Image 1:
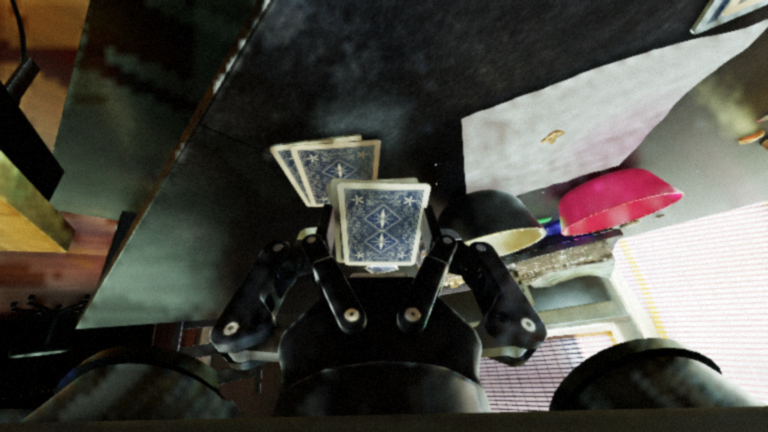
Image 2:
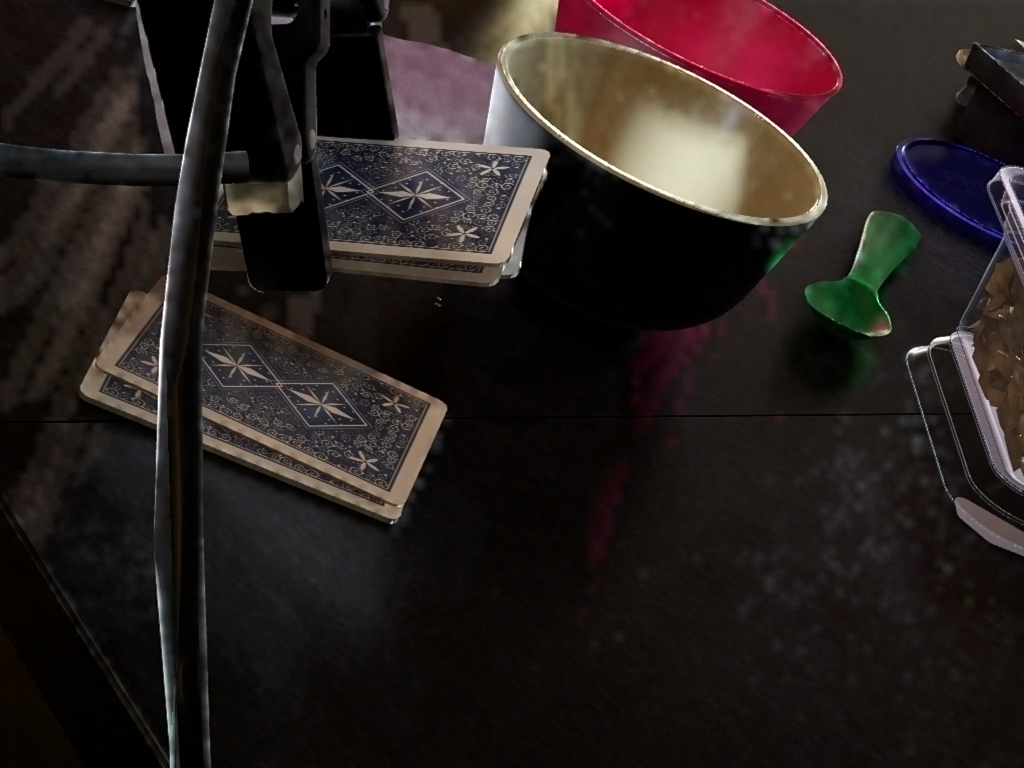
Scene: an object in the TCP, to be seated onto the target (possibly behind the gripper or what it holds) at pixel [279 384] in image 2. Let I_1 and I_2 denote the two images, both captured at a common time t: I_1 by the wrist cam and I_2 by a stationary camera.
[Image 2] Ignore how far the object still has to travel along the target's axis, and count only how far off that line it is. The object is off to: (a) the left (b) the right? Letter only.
b
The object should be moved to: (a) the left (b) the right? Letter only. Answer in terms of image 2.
a
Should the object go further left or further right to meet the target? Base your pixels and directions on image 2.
left
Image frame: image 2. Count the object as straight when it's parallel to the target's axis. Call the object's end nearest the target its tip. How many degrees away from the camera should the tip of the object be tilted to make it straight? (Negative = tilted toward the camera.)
-8°
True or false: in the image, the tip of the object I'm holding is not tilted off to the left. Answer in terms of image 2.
True
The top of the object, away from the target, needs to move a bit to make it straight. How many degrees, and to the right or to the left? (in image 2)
23° to the right
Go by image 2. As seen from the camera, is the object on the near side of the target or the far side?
far
